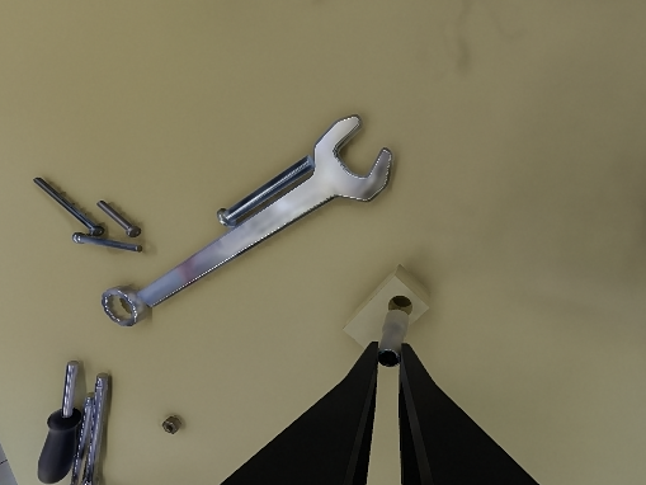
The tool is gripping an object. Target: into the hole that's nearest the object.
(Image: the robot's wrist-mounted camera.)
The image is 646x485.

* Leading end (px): (397, 319)
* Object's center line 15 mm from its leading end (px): (392, 341)
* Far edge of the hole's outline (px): (397, 317)
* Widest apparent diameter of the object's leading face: 25 px
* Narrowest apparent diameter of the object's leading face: 19 px
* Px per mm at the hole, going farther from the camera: 1.9
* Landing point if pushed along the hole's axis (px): (399, 310)
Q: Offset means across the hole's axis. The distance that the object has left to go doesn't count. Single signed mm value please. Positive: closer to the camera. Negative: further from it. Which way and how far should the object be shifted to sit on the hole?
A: 2
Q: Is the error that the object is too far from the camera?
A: Yes
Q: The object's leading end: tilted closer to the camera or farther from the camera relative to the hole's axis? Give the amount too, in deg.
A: 14 deg closer
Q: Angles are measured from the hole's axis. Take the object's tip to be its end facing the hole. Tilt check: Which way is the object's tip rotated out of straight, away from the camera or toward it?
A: The tip is rotated 14° toward the camera.
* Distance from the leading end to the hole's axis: 0.002 m
